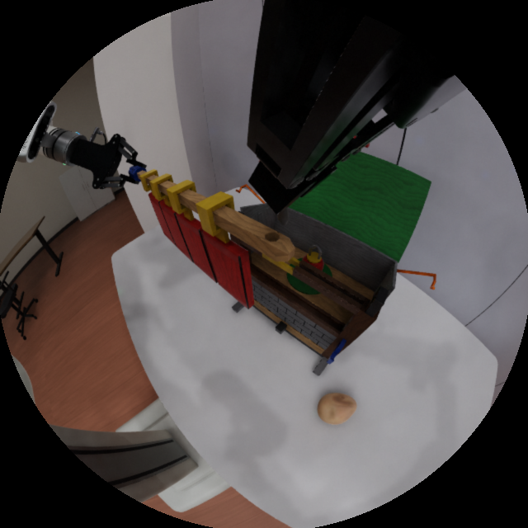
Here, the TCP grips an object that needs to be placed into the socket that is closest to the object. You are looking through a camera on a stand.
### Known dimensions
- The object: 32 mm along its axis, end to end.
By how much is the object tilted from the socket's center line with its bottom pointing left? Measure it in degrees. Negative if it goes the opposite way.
-8
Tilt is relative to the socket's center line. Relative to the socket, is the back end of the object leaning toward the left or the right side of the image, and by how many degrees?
Toward the left side, 8 degrees
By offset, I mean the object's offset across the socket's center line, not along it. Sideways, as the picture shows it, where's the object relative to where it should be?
Too far right
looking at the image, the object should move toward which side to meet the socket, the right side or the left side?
the left side
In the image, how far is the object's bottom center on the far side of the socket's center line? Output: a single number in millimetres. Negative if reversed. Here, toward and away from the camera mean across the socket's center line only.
7.7
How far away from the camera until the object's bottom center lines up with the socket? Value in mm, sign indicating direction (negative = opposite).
-7.7
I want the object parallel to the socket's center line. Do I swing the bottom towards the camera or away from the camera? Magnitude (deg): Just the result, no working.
away, 3 degrees
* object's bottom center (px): (284, 224)
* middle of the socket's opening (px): (272, 236)
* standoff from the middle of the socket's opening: 1.3 mm
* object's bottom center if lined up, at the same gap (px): (272, 234)
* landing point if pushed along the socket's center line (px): (284, 226)
